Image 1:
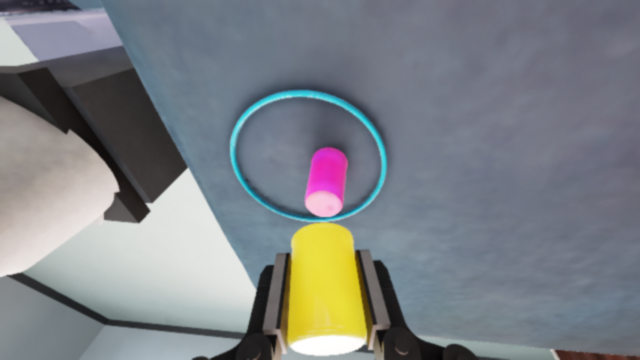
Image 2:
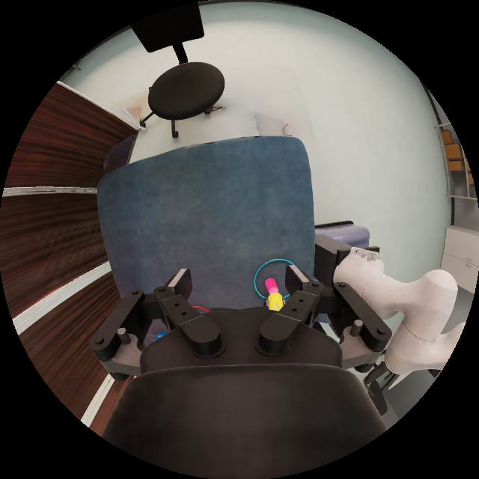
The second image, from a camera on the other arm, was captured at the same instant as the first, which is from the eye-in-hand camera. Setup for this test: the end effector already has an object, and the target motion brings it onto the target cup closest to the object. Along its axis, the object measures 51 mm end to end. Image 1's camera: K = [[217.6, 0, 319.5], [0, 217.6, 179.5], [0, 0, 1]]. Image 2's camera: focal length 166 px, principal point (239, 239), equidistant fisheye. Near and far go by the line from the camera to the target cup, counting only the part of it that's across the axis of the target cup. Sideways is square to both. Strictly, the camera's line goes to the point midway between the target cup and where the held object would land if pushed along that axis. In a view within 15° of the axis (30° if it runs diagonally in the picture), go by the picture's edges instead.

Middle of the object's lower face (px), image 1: (322, 242)
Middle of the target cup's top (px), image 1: (323, 205)
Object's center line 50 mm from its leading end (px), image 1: (327, 342)
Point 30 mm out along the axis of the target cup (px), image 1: (318, 239)
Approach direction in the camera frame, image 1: [0.11, -0.63, 0.77]
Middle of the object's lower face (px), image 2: (275, 298)
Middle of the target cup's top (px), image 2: (273, 291)
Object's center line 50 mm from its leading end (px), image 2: (276, 309)
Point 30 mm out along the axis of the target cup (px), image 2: (275, 297)
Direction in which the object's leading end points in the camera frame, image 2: [0.13, -0.22, 0.97]
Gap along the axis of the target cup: 33.1 mm
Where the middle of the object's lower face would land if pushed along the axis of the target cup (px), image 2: (272, 292)
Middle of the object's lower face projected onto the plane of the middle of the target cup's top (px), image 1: (327, 203)
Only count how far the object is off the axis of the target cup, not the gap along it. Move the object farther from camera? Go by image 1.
Yes
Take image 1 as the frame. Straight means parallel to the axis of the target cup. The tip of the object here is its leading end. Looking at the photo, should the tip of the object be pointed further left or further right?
It should be pointed further right.
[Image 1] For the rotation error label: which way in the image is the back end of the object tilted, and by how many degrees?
Right, 9°
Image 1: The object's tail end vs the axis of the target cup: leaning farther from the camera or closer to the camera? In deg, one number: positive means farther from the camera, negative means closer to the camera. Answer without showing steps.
-1
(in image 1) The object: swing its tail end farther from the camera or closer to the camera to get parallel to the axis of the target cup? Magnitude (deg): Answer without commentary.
Farther, 1 degree
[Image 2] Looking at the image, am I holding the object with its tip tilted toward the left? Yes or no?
No
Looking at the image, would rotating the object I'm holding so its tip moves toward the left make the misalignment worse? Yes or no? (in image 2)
No
